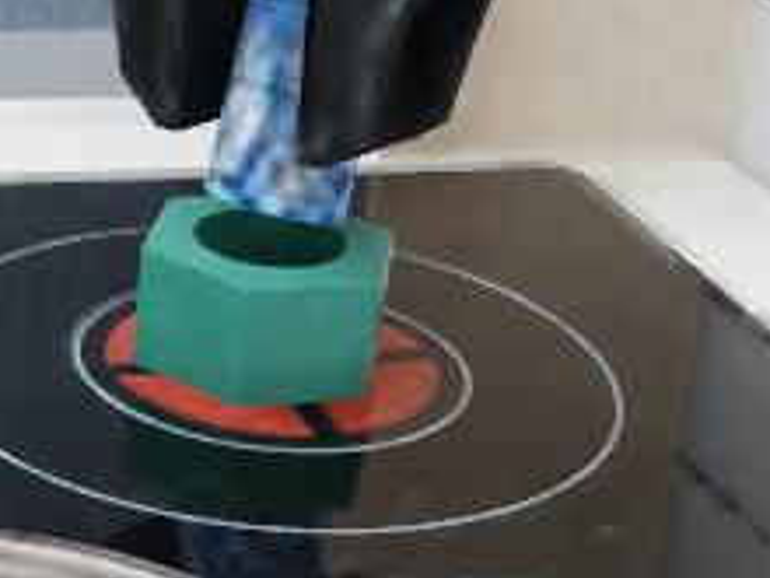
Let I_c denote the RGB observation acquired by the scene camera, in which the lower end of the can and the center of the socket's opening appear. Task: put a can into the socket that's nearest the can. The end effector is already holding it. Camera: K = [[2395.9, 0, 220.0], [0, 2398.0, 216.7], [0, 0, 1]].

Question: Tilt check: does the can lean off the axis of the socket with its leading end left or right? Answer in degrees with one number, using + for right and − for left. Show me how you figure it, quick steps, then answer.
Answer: Leading end at (272, 206)
10 mm back along its center line: (288, 142)
If it were straight, that would be at (279, 144)
The difference has a component of 9.2 px right
At about 6.7 px/mm, that's 9.2 / 6.7 = 1.4 mm
Its top leans asin(1.4 / 10) = 8° that way, so its leading end points left
=> -8
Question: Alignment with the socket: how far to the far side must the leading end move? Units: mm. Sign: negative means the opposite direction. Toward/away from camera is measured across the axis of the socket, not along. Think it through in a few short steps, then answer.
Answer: Leading end at (272, 206), socket at (270, 237)
Gap along the axis ≈ 5.0 mm
Pushed straight in, it lands at (269, 237)
Its miss has a component of 0.1 px to the near side
Scale that way ≈ 2.45 px/mm
Offset = 0.1 / 2.45 = 0.0 mm
=> 0.0
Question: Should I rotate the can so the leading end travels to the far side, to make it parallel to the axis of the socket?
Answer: yes
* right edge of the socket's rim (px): (347, 245)
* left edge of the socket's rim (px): (193, 229)
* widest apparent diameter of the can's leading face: 144 px
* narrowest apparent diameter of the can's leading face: 18 px
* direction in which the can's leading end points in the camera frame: [-0.24, 0.96, 0.14]
